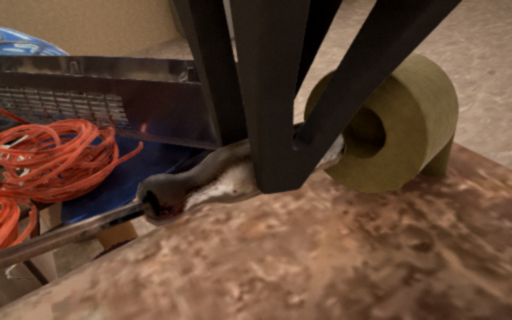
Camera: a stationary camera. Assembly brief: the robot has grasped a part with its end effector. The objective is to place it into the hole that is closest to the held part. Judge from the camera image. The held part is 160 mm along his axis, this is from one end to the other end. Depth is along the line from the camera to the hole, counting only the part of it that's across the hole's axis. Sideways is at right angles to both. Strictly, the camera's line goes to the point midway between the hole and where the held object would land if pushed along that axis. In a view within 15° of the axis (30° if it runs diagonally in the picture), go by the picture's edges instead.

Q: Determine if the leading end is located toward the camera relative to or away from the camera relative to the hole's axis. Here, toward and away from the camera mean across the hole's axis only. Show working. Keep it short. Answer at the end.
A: Leading end at [332, 138], hole at [358, 132]
Gap along the axis ≈ 4.7 mm
Pushed straight in, it lands at [339, 134]
Its miss has a component of 16.9 px away from the camera
Scale that way ≈ 2.41 px/mm
Offset = 16.9 / 2.41 = 7.0 mm
Answer: away

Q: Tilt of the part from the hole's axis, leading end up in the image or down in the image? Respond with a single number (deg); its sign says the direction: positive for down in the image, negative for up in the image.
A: 8

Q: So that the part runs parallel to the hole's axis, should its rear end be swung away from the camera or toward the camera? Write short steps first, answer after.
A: Leading end at [332, 138]
50 mm back along its center line: [208, 184]
If it were straight, that would be at [234, 196]
The difference has a component of 20.9 px away from the camera
At about 2.1 px/mm, that's 20.9 / 2.1 = 10.0 mm
Its rear end leans asin(10.0 / 50) = 12° that way, so its leading end points toward the camera
Answer: toward

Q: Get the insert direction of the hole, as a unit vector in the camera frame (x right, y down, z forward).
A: [0.66, -0.34, 0.67]

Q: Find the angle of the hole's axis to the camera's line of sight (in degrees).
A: 33 degrees

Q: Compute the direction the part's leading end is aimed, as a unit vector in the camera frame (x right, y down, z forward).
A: [0.82, -0.29, 0.49]

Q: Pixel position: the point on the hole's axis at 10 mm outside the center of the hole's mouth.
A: [343, 141]

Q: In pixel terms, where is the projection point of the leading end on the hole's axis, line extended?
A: [351, 136]
